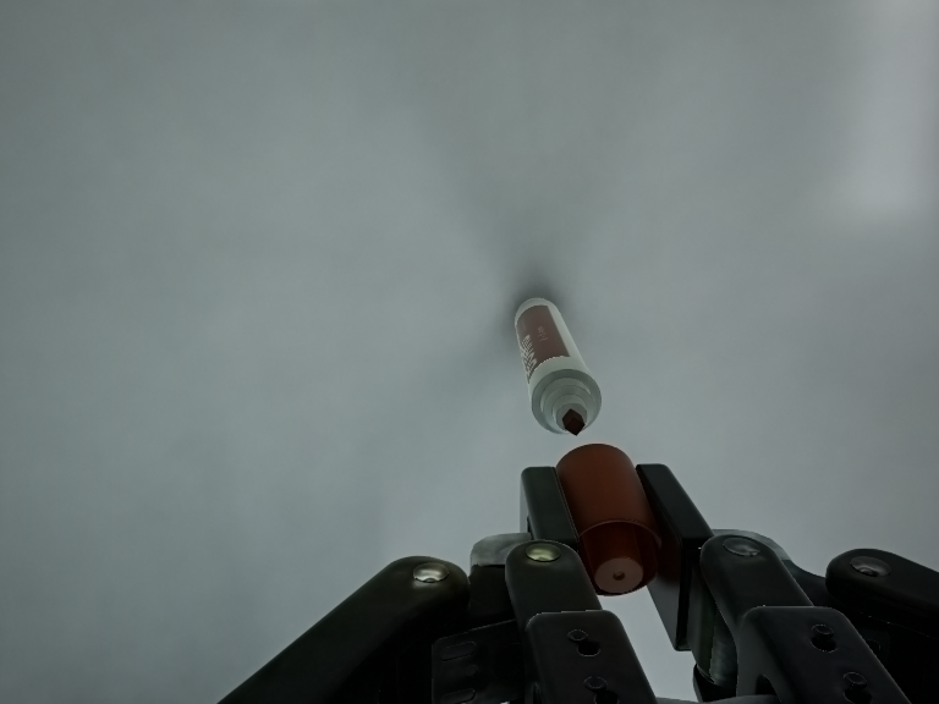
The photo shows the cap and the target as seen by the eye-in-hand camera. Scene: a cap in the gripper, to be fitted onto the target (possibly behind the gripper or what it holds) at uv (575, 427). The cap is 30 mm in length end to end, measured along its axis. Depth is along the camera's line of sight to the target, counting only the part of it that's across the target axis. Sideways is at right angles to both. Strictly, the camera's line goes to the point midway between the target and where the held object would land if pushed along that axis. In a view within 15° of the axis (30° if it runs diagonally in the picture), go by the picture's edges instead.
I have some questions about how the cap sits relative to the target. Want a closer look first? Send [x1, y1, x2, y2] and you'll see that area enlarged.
[500, 380, 740, 620]
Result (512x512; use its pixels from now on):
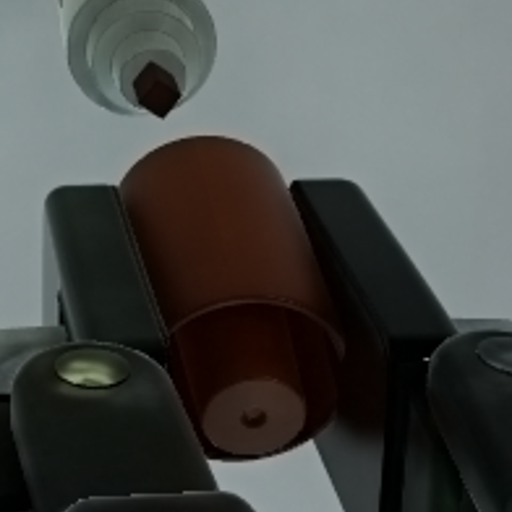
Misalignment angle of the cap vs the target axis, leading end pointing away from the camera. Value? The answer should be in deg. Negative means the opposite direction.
-11
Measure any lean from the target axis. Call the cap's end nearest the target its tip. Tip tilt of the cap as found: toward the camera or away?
As found, the tip is tilted 11° toward the camera.
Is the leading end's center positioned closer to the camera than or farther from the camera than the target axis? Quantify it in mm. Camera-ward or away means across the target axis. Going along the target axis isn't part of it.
farther, 8.3 mm
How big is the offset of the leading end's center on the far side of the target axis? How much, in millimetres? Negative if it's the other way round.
8.3
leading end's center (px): (199, 207)
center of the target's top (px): (160, 100)
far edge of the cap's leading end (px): (224, 273)
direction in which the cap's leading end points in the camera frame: [-0.01, -0.46, 0.89]
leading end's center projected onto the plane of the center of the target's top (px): (185, 166)
